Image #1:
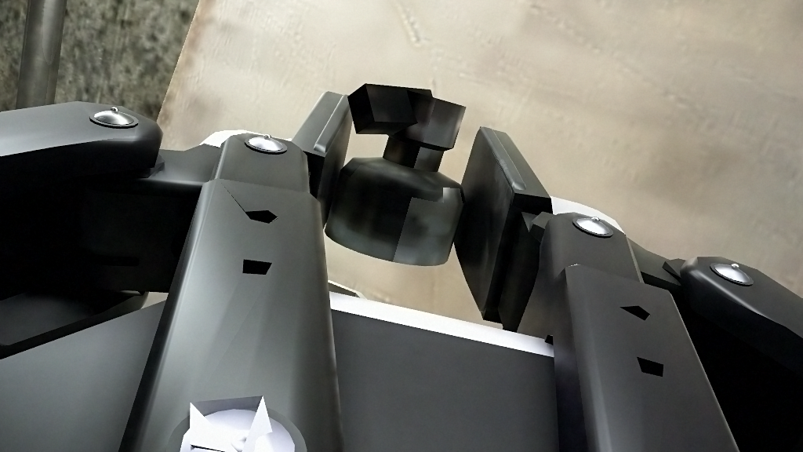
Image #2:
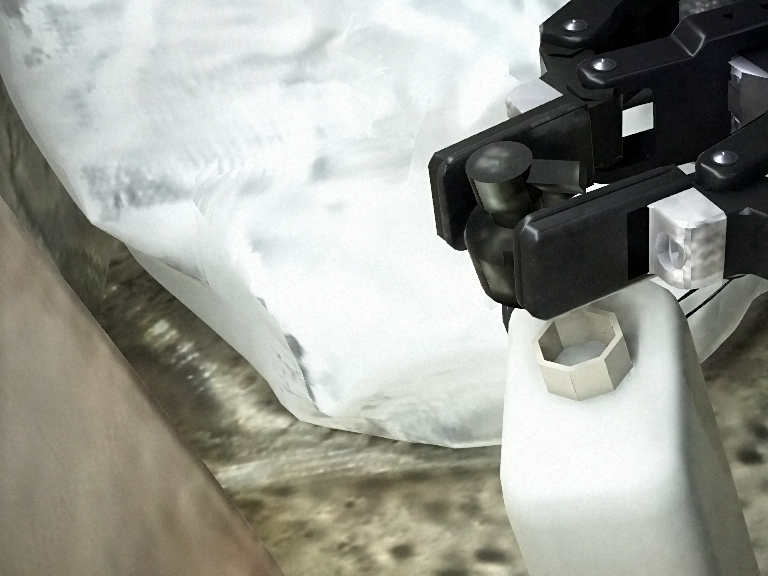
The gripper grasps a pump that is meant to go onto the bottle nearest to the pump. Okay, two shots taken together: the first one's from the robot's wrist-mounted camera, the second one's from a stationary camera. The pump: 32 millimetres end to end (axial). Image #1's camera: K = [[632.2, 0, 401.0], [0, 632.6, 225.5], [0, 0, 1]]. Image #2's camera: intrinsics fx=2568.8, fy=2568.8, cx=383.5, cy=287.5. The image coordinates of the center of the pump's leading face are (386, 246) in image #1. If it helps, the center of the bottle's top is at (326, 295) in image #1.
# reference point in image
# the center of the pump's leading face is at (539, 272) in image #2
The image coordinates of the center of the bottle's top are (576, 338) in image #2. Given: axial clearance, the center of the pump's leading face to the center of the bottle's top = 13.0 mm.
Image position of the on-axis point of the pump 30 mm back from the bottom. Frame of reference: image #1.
(430, 98)

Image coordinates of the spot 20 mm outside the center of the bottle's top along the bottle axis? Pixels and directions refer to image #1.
(352, 201)

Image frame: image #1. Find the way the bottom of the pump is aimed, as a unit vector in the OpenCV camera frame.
[-0.28, 0.94, 0.18]

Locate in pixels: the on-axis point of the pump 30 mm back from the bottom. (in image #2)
(498, 163)

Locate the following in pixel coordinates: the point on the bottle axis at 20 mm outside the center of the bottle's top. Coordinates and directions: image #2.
(552, 267)

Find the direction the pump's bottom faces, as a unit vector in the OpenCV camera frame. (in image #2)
[0.31, 0.73, 0.61]

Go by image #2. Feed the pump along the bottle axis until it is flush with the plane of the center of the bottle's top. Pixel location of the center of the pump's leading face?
(554, 318)

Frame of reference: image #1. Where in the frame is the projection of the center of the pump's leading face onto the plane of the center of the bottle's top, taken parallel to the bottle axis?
(368, 306)

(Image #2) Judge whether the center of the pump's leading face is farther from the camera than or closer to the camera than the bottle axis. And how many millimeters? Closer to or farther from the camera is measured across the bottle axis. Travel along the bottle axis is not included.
Farther, 8.3 mm

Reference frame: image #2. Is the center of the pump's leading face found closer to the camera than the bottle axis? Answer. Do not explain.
No

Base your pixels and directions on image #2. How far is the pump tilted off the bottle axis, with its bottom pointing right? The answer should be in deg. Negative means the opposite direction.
1.2

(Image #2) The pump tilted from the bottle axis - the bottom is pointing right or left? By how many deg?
Right, 1.2°

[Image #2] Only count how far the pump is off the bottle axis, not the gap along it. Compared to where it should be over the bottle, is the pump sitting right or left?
left

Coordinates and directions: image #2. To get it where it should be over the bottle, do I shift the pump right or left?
right
